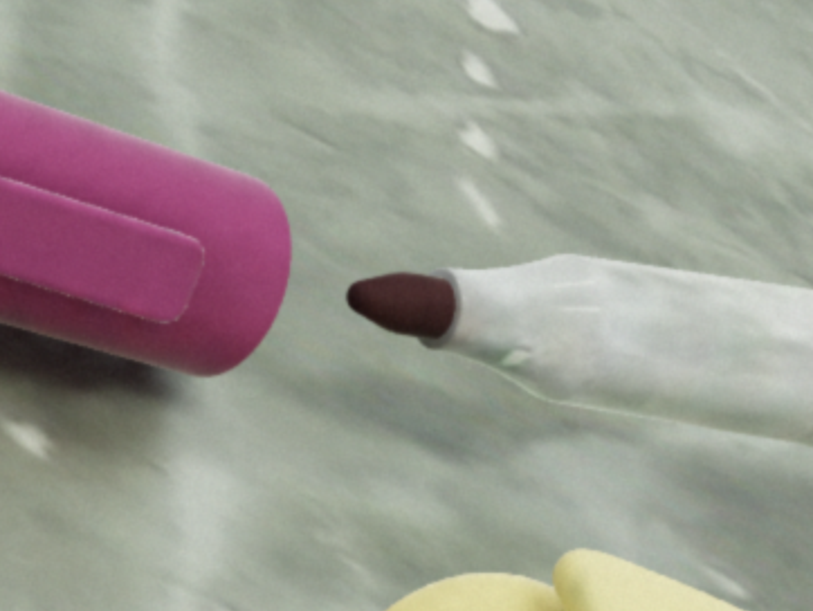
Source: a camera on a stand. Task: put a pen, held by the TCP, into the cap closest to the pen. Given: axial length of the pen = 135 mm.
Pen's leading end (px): (350, 294)
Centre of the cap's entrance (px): (223, 276)
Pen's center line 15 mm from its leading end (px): (575, 330)
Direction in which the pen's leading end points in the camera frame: [-0.83, -0.13, -0.55]
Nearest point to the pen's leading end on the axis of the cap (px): (314, 305)
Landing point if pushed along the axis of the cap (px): (259, 266)
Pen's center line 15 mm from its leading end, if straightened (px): (560, 360)

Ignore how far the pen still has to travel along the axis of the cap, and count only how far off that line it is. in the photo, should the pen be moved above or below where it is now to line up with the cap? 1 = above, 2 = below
2

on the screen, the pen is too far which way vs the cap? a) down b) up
b

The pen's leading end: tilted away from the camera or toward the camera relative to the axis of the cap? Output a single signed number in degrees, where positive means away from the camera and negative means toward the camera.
2

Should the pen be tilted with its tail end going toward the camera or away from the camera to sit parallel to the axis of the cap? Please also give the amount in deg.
Away, 2°

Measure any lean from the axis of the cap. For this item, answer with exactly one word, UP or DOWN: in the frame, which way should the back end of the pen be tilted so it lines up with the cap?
DOWN

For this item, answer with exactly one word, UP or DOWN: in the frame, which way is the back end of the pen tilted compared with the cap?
UP

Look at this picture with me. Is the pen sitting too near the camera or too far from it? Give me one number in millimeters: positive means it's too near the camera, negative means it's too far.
+3 mm

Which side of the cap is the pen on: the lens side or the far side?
the lens side
